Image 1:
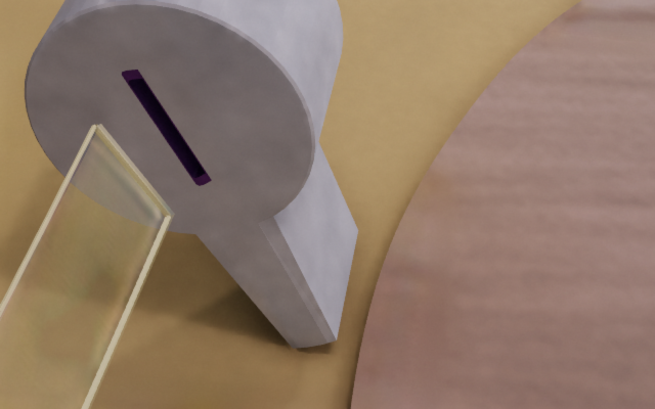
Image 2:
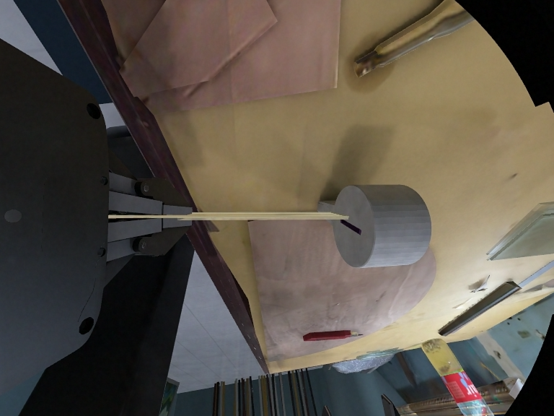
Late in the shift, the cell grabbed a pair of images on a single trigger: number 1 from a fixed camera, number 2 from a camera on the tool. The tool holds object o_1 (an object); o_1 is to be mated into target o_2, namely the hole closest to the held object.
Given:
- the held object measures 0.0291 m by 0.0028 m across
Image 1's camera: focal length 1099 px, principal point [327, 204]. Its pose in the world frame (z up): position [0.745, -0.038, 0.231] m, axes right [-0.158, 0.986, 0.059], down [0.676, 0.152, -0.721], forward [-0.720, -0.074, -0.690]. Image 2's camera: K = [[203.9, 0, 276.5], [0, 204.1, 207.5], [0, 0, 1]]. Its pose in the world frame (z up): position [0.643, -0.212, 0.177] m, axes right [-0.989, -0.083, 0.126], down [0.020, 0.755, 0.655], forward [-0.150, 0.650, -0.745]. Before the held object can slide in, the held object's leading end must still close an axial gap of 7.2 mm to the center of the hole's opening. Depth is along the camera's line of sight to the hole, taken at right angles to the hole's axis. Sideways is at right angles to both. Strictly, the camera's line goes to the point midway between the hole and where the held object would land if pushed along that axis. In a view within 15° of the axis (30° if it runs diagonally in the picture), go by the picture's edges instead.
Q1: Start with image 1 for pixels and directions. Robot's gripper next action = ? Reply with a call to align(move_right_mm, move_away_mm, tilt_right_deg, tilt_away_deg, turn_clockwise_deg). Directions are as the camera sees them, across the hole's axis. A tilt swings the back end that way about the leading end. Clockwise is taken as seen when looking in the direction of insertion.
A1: align(3.4, -8.2, 1, -1, 7)
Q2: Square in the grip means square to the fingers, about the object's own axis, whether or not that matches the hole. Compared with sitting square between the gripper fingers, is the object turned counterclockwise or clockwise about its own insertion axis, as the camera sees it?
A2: Clockwise
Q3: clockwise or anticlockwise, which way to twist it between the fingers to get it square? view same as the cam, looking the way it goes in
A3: anticlockwise
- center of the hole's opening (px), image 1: [168, 129]
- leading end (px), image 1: [135, 167]
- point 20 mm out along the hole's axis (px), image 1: [143, 187]
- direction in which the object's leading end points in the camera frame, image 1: [0.19, -0.67, 0.72]
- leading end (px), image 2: [340, 215]
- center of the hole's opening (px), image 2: [349, 225]
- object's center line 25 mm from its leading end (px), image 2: [312, 215]
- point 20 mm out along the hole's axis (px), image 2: [326, 226]
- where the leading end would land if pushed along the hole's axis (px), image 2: [348, 215]
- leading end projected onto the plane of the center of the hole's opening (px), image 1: [144, 147]
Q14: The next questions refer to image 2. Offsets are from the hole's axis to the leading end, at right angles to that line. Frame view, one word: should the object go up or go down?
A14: down
